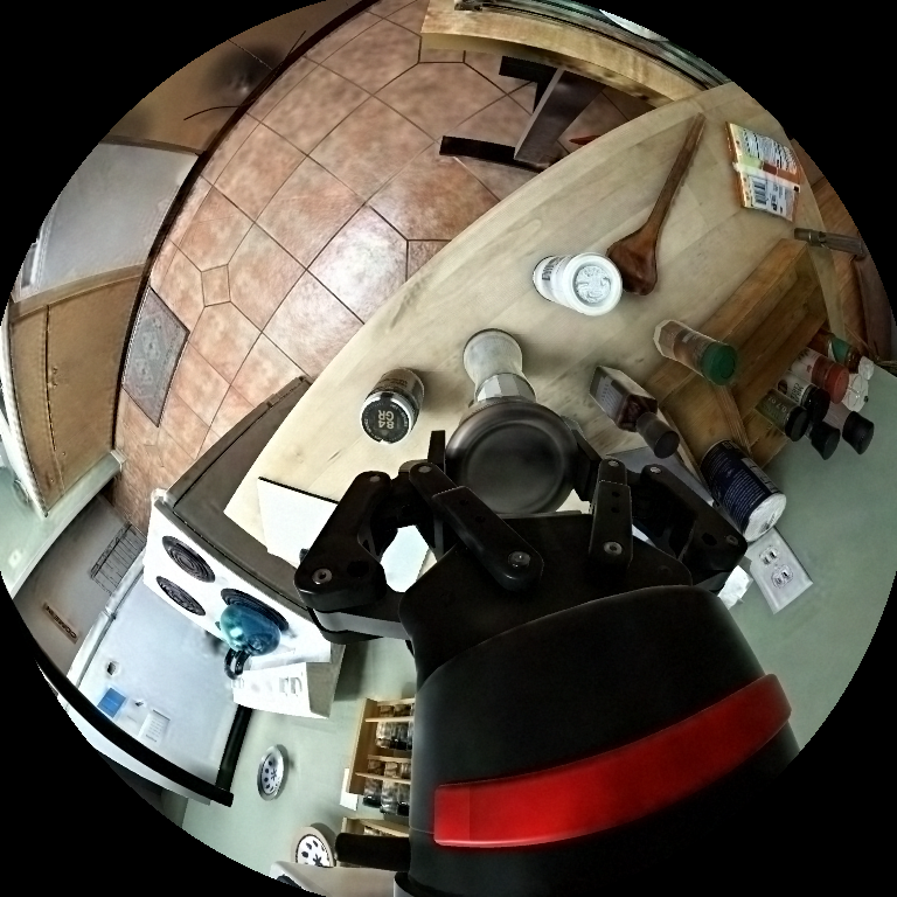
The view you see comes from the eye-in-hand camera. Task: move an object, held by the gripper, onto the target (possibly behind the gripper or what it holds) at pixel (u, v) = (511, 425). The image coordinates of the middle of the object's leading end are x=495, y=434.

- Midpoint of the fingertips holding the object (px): x=503, y=441
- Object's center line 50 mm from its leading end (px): x=510, y=464
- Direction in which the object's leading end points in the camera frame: [-0.01, -0.32, 0.95]
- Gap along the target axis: 8.2 mm
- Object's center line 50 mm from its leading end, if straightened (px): x=503, y=484
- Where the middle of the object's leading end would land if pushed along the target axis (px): x=494, y=428

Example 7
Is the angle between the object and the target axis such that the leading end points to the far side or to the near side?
Far side

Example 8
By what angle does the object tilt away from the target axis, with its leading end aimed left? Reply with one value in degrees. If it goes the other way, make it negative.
6

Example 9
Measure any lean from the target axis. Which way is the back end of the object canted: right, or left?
It's canted right.
